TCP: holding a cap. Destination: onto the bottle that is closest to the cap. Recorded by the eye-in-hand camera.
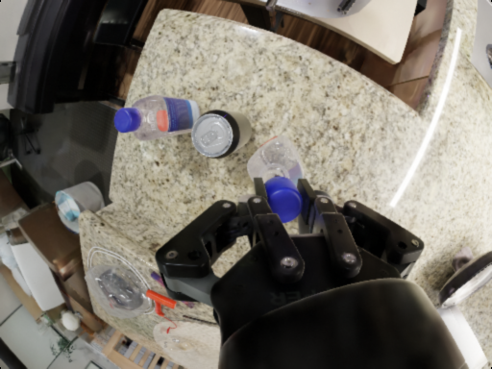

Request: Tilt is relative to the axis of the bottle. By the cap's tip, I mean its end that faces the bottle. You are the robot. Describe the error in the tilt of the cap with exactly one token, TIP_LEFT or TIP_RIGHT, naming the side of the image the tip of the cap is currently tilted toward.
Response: TIP_LEFT
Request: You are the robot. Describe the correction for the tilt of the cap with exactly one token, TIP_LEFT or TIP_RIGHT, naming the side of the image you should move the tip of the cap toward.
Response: TIP_RIGHT
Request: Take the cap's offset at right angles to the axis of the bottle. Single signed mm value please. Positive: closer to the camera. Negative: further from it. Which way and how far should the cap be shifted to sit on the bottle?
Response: -3
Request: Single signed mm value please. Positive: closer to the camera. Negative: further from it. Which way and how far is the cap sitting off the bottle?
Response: 3
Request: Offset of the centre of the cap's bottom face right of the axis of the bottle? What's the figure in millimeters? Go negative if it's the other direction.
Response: 6
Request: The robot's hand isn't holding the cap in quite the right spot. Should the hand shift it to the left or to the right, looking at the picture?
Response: It should shift it to the left.
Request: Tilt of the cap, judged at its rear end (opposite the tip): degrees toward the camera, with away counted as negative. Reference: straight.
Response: -4°
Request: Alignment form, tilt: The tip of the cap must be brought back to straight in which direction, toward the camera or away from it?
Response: The tip must be brought back 4° away from the camera.
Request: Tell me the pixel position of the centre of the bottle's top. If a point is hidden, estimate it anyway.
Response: [272, 184]
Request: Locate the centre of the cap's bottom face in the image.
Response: [278, 193]
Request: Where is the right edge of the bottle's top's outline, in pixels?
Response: [285, 186]
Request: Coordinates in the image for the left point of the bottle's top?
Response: [259, 182]
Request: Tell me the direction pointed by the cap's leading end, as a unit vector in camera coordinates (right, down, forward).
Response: [-0.03, -0.39, 0.92]
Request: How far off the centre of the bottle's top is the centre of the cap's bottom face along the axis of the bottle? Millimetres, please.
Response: Unclear from this far: roughly 20 to 41 mm. A closer look would settle it.
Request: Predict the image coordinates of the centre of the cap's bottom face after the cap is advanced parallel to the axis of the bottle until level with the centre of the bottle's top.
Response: [279, 181]
